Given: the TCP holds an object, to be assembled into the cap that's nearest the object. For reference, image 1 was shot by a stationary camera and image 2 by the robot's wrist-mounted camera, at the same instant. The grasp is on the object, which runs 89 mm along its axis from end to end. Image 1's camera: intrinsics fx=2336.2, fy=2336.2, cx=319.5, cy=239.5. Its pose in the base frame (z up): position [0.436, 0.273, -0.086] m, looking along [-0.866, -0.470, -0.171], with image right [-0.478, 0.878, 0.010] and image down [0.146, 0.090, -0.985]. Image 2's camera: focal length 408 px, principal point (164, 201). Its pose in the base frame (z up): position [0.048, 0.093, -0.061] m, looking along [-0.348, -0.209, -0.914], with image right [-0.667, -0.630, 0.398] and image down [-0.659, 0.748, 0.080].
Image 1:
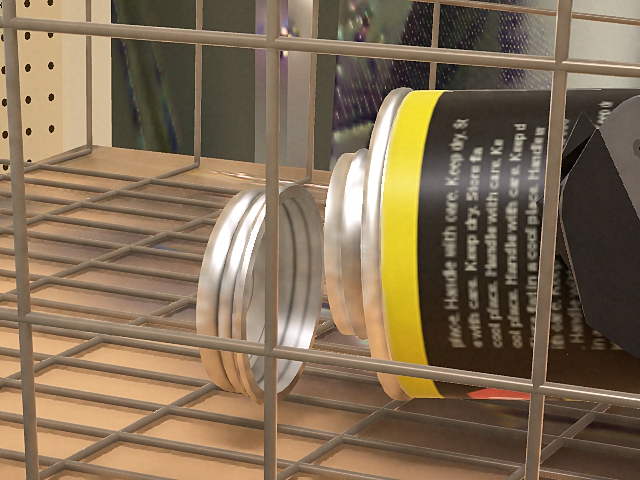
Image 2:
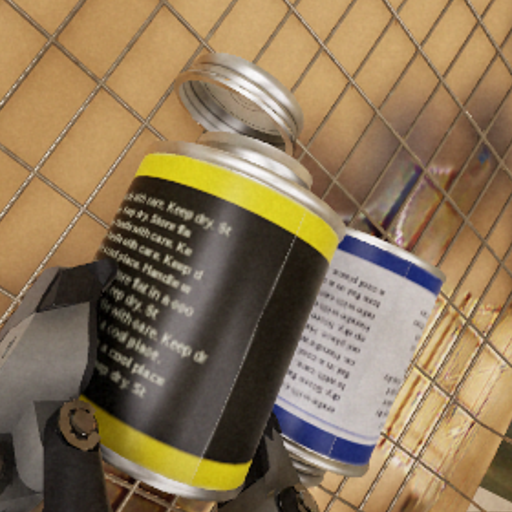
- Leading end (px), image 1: (346, 243)
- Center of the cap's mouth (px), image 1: (285, 295)
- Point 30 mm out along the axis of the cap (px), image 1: (415, 313)
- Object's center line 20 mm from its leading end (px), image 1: (435, 244)
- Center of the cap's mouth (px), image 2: (230, 122)
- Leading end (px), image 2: (253, 163)
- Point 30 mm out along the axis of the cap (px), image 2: (183, 191)
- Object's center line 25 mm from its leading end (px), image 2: (222, 230)
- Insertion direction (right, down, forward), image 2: [0.56, -0.82, 0.12]
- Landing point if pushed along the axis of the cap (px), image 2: (268, 140)
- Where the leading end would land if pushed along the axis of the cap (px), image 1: (305, 238)
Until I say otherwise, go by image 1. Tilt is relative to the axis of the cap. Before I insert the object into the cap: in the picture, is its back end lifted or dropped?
Lifted
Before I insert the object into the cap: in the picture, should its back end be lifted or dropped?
Dropped
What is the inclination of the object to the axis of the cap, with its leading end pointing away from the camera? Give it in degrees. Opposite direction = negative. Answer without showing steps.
-5.3
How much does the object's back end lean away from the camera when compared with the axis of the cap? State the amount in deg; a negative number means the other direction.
+5.3
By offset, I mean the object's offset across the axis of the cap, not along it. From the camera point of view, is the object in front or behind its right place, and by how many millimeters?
Behind, 7.9 mm
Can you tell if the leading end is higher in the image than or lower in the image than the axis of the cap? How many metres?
0.0129 m higher
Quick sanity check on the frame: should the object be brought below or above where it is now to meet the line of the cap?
Below
